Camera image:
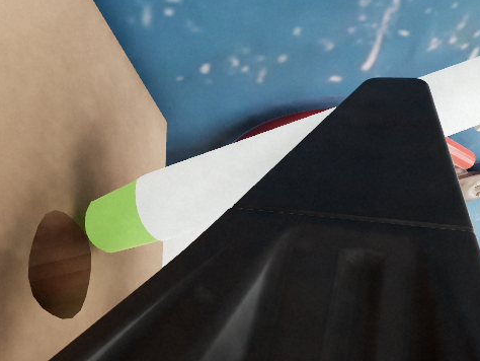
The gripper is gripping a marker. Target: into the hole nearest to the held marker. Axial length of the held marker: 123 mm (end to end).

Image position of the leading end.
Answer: (98, 228)
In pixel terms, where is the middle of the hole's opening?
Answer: (63, 263)
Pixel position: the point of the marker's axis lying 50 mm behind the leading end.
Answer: (359, 133)
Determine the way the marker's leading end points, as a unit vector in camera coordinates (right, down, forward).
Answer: [-0.94, 0.34, -0.07]
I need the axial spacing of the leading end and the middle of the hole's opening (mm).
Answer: 2.1 mm
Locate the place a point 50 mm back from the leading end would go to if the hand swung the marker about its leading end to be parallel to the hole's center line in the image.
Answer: (369, 167)
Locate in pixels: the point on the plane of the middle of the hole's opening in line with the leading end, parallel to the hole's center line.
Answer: (86, 230)
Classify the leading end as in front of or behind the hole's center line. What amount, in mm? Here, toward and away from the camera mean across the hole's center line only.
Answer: behind, 7.8 mm
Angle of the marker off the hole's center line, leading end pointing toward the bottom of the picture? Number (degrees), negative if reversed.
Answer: 8
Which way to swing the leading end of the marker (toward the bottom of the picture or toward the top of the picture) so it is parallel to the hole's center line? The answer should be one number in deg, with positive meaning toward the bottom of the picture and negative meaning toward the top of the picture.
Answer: -8
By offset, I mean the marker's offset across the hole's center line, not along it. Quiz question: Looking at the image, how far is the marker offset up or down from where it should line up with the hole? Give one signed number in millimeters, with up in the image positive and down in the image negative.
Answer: +4.5 mm
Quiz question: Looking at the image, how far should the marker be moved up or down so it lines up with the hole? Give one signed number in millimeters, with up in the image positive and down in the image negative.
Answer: -4.5 mm
